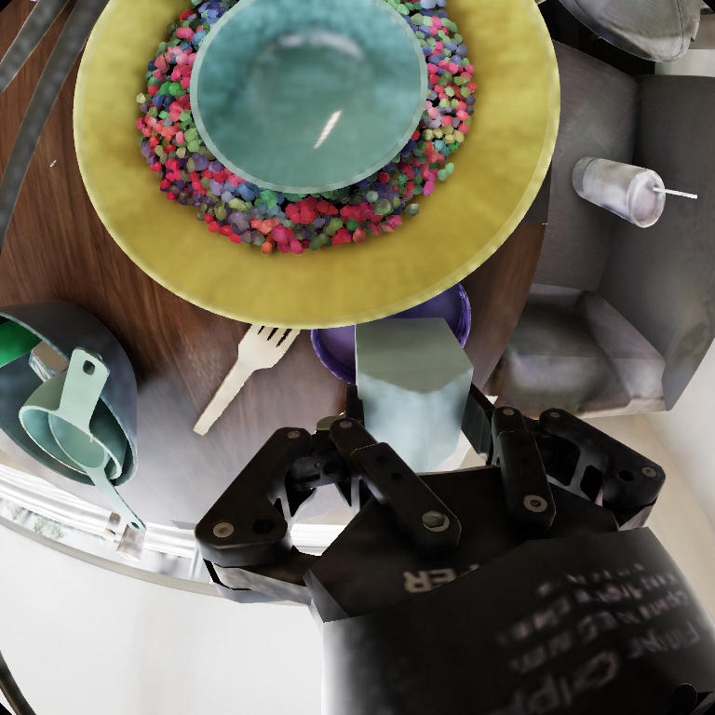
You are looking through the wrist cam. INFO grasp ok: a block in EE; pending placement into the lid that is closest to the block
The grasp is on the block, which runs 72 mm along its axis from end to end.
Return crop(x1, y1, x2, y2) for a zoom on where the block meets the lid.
crop(200, 180, 570, 550)
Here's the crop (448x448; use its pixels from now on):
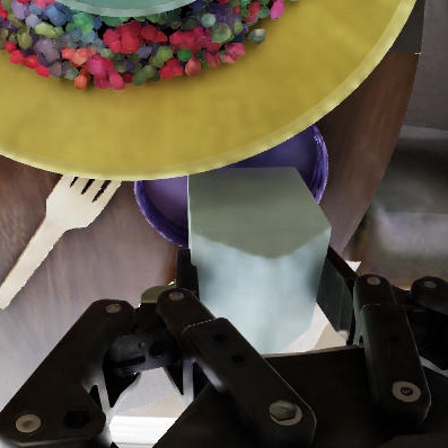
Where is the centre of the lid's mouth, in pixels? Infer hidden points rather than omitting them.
(232, 182)
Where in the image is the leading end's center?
(239, 215)
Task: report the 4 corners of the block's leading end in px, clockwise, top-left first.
(186, 168), (295, 166), (284, 255), (188, 259)
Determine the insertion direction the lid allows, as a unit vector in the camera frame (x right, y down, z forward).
[-0.03, -0.60, 0.80]
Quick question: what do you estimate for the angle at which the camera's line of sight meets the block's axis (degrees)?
31
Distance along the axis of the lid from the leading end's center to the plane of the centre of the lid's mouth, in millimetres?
4.5 mm
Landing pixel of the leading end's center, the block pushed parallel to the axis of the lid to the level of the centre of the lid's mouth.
(238, 209)
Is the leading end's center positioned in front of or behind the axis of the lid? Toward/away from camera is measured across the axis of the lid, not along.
Behind
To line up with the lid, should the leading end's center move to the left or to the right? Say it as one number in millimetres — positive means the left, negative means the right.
0.1
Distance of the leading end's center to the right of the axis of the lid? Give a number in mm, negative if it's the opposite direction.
0.1
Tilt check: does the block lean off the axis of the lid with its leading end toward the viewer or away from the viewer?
Away
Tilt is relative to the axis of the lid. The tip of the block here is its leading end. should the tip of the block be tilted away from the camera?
no
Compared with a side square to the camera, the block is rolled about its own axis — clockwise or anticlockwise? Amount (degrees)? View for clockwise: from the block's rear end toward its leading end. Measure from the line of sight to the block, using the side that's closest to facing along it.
16° clockwise
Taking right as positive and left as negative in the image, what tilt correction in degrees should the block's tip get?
2°
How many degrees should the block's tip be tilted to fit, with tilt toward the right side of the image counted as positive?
2°
